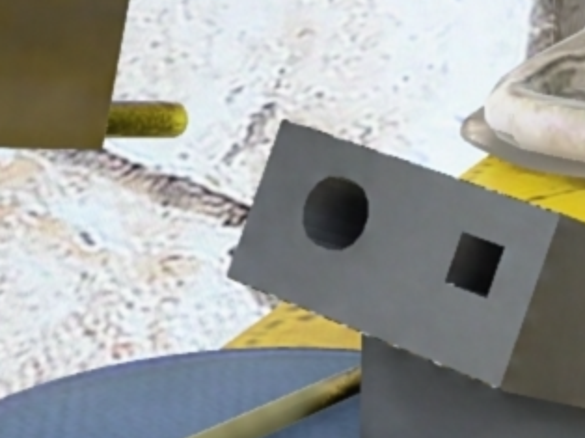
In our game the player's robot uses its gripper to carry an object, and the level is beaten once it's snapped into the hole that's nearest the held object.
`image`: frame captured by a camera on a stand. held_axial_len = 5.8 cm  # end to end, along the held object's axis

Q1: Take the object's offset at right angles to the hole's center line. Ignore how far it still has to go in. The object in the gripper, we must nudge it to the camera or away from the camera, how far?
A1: To the camera, 4.6 mm.

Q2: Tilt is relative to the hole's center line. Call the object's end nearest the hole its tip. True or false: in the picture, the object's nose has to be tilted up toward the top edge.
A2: False

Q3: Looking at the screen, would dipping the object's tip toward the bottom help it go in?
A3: Yes

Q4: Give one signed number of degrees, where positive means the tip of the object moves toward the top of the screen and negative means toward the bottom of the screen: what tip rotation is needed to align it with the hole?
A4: -12

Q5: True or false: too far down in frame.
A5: False
